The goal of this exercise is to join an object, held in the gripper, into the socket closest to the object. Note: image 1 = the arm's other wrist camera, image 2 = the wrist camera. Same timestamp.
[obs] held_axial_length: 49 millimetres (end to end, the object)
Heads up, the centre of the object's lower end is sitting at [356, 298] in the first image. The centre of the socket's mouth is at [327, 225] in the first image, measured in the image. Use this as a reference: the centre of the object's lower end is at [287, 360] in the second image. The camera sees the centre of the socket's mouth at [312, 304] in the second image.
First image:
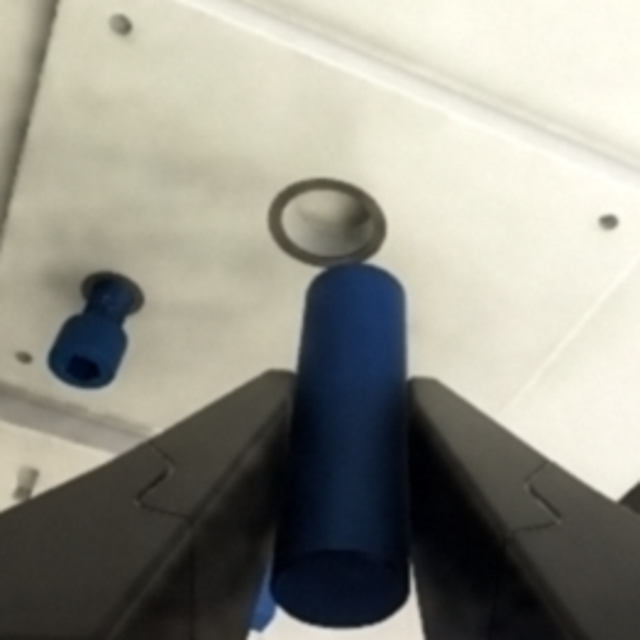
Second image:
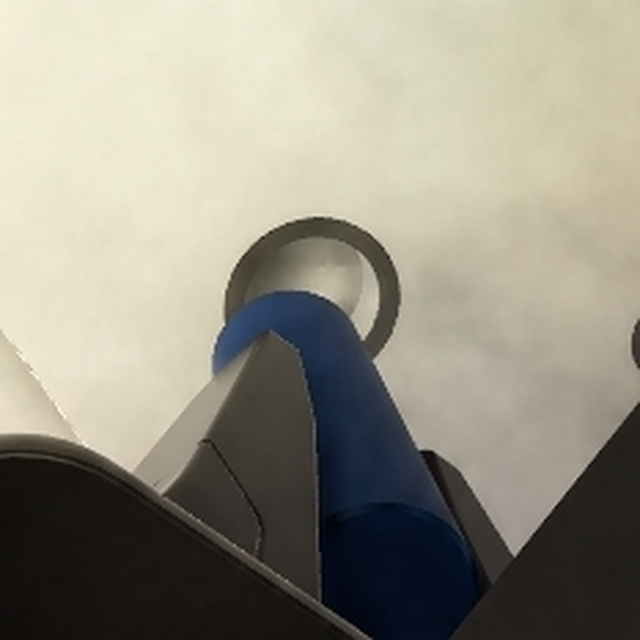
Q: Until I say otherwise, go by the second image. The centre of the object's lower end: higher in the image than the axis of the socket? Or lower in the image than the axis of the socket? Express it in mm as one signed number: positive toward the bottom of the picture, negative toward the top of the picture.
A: -1.7
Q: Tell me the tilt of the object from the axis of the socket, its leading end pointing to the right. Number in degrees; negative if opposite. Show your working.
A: Leading end at [287, 360]
30 mm back along its center line: [335, 488]
If it were straight, that would be at [360, 485]
The difference has a component of 25.4 px to the left
At about 10.86 px/mm, that's 25.4 / 10.86 = 2.3 mm
Its tail end leans asin(2.3 / 30) = 4° that way, so its leading end points to the right
So: 4
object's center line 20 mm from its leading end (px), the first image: [350, 395]
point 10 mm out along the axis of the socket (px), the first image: [320, 263]
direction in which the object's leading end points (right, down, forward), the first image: [0.00, -0.55, 0.84]
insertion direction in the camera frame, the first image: [0.06, -0.59, 0.81]
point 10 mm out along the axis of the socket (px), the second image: [333, 333]
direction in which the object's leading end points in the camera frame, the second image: [-0.11, -0.25, 0.96]
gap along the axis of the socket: 21.1 mm
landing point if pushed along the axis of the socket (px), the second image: [248, 295]
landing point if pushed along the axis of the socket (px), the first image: [367, 214]
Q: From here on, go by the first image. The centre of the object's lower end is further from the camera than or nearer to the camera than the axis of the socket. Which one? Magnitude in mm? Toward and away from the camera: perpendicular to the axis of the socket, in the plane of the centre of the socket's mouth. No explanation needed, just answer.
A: nearer, 4.2 mm
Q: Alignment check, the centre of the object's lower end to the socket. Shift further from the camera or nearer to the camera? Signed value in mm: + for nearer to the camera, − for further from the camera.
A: -4.2
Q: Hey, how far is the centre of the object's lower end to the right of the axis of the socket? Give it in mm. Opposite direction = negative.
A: 7.0
